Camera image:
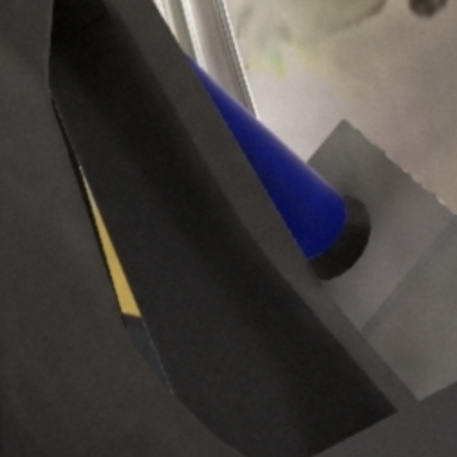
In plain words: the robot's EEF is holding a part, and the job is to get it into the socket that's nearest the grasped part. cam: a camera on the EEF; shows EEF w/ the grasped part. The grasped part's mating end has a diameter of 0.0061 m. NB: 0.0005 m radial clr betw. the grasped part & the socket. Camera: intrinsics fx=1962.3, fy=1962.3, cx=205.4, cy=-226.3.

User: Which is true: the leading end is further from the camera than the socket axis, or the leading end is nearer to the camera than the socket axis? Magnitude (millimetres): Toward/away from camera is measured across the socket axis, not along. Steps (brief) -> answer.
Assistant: Leading end at [315, 225], socket at [331, 237]
Gap along the axis ≈ 1.8 mm
Pushed straight in, it lands at [328, 236]
Its miss has a component of 3.1 px further from the camera
Scale that way ≈ 9.54 px/mm
Offset = 3.1 / 9.54 = 0.3 mm
Answer: Further, 0.3 mm

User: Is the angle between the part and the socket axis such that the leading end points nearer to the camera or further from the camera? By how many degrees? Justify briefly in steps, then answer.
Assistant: Leading end at [315, 225]
10 mm back along its center line: [238, 157]
If it were straight, that would be at [240, 165]
The difference has a component of 6.8 px further from the camera
At about 9.3 px/mm, that's 6.8 / 9.3 = 0.7 mm
Its rear end leans asin(0.7 / 10) = 4° that way, so its leading end points nearer to the camera
Answer: Nearer, 4 deg
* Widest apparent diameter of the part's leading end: 80 px
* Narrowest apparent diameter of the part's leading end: 54 px
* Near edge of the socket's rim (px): [359, 259]
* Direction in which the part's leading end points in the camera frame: [0.60, 0.62, 0.51]
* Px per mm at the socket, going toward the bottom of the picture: 13.1
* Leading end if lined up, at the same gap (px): [318, 226]
